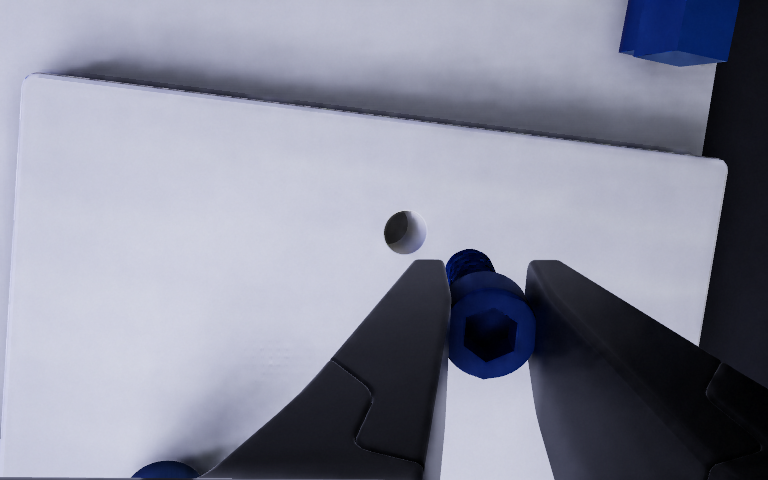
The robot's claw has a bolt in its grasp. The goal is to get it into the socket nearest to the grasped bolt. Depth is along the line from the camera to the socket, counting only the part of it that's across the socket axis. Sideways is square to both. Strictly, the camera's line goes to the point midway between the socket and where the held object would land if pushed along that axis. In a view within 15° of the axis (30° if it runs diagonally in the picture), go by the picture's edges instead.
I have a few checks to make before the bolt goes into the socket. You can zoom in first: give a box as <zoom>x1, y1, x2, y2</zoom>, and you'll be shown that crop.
<zoom>320, 120, 630, 430</zoom>
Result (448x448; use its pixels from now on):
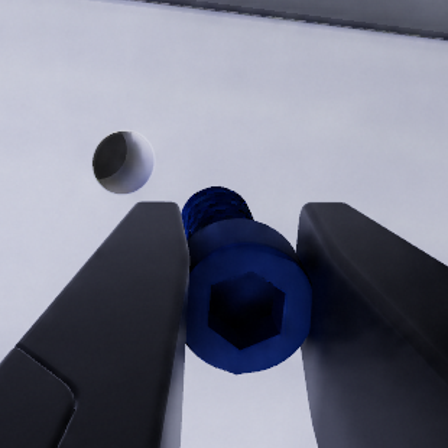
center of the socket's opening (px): (123, 162)
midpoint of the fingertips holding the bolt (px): (222, 252)
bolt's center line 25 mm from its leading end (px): (241, 296)
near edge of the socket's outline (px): (96, 149)
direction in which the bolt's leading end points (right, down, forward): [0.01, -0.25, 0.97]
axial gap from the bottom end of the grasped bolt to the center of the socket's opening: 35.4 mm
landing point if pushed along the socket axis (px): (128, 174)
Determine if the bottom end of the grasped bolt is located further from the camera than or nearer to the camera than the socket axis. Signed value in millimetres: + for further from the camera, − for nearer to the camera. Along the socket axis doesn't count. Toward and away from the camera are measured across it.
1.4
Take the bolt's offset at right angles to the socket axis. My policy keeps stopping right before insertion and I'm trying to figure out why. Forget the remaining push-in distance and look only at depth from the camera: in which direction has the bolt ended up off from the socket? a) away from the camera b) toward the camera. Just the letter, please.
a
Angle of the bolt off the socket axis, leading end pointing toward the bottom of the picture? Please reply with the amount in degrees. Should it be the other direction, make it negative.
-12
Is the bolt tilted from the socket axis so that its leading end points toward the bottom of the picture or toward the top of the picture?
up
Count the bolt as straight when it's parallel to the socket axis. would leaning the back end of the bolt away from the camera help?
yes
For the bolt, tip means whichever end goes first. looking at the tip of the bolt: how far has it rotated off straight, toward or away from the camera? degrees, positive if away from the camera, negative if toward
+10°
